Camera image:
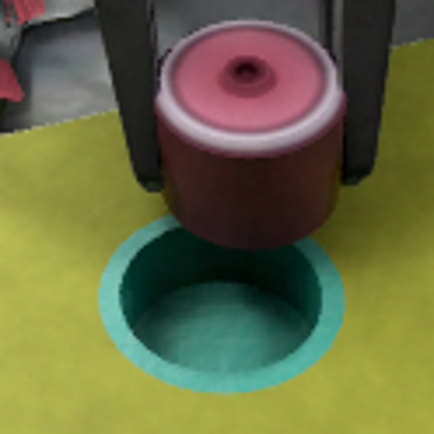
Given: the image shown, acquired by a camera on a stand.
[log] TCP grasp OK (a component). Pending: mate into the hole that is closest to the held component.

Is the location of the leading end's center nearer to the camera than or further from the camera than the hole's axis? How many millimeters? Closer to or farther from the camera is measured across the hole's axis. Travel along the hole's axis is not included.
Further, 17 mm
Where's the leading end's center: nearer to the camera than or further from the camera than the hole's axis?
Further
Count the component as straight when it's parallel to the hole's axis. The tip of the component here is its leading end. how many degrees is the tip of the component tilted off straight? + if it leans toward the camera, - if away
-8°
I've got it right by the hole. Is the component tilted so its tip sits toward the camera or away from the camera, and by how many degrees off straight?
Tip away from the camera, 8°
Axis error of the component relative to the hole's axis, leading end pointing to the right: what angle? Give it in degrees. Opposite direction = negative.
0
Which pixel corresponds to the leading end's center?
[248, 176]
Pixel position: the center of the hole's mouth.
[219, 291]
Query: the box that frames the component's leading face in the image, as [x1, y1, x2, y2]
[159, 112, 341, 249]
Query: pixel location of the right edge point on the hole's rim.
[322, 291]
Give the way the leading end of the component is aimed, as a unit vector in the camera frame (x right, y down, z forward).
[0.14, 0.76, 0.64]
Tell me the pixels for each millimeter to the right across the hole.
7.6
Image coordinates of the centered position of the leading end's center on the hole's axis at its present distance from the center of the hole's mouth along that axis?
[217, 266]
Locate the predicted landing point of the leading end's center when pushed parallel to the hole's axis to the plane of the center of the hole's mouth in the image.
[249, 201]
